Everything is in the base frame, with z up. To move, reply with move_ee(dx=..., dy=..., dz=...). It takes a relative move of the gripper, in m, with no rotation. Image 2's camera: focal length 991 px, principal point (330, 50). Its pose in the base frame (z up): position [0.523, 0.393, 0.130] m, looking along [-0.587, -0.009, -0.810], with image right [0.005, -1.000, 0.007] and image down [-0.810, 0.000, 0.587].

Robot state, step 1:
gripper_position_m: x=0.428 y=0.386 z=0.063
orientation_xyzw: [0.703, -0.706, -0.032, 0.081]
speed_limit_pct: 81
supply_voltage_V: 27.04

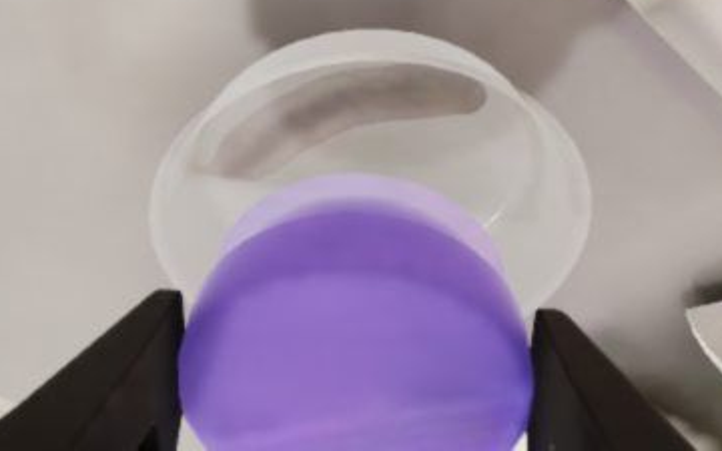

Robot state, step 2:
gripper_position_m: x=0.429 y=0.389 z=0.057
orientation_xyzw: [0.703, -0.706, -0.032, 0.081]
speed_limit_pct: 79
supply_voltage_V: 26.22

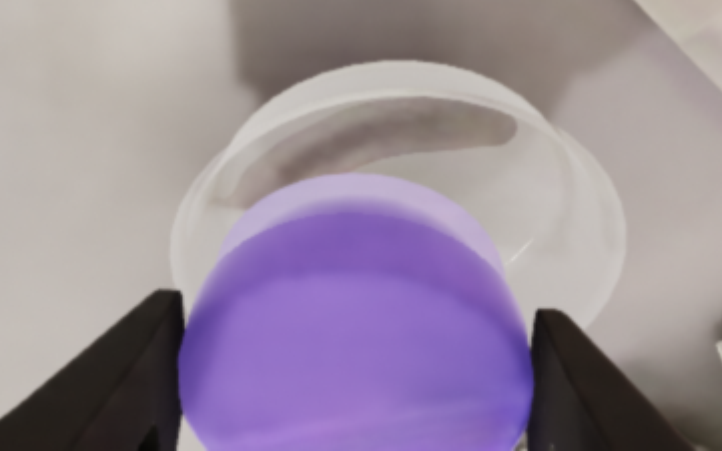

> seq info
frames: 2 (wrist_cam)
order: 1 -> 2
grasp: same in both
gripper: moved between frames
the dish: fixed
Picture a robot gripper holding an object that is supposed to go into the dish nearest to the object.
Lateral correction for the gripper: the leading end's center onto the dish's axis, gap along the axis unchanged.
move_ee(dx=0.000, dy=-0.005, dz=0.000)
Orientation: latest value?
[0.703, -0.706, -0.032, 0.081]
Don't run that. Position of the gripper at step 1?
x=0.428 y=0.386 z=0.063
